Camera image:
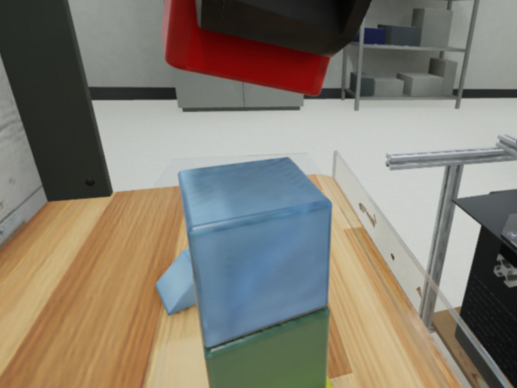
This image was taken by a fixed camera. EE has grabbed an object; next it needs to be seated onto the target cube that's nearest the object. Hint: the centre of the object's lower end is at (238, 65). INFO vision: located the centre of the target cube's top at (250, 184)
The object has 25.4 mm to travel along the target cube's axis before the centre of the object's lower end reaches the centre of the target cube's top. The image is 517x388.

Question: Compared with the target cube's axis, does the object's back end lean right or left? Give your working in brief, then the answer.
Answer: Lower end at (238, 65)
10 mm back along its center line: (247, 17)
If it were straight, that would be at (235, 15)
The difference has a component of 12.2 px right
At about 5.13 px/mm, that's 12.2 / 5.13 = 2.4 mm
Its back end leans asin(2.4 / 10) = 14° that way, so its lower end points left
So: right
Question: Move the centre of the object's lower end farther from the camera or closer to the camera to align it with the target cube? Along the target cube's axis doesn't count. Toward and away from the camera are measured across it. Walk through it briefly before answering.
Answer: Lower end at (238, 65), target cube at (250, 184)
Gap along the axis ≈ 25.4 mm
Pushed straight on, it lands at (245, 172)
Its miss has a component of 11.7 px farther from the camera
Scale that way ≈ 1.78 px/mm
Offset = 11.7 / 1.78 = 6.6 mm
So: closer
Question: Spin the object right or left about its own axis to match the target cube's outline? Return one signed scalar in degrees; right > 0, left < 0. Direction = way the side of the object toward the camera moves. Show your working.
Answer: Across its lower end, its midline runs from (162, 48) to (300, 79)
Matched to the target cube, that would run from (162, 48) to (300, 79)
So it's rolled about 0°
So: 0
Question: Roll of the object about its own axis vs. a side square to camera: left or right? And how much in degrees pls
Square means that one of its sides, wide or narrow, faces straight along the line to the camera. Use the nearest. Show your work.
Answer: Across its lower end, its midline runs from (162, 48) to (300, 79)
Square to the camera, that would run from (163, 45) to (303, 83)
So it's rolled about 13° right
So: 13° right
